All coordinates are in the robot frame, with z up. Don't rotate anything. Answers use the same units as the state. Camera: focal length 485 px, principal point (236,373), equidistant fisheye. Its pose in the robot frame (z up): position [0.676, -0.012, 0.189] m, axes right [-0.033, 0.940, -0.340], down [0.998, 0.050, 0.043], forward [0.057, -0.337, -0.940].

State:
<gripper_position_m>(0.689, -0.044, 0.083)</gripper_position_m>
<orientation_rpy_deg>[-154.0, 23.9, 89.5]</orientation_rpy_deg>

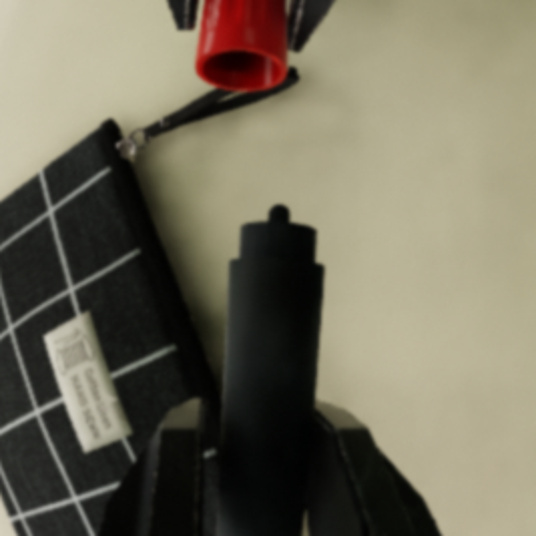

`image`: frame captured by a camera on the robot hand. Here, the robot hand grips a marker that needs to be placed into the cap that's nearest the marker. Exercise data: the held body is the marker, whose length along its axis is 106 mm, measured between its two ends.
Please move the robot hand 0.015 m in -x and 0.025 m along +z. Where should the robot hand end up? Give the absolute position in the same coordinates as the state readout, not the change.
(0.674, -0.044, 0.108)
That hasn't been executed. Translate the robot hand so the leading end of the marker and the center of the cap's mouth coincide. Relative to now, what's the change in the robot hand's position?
(-0.030, -0.007, 0.005)
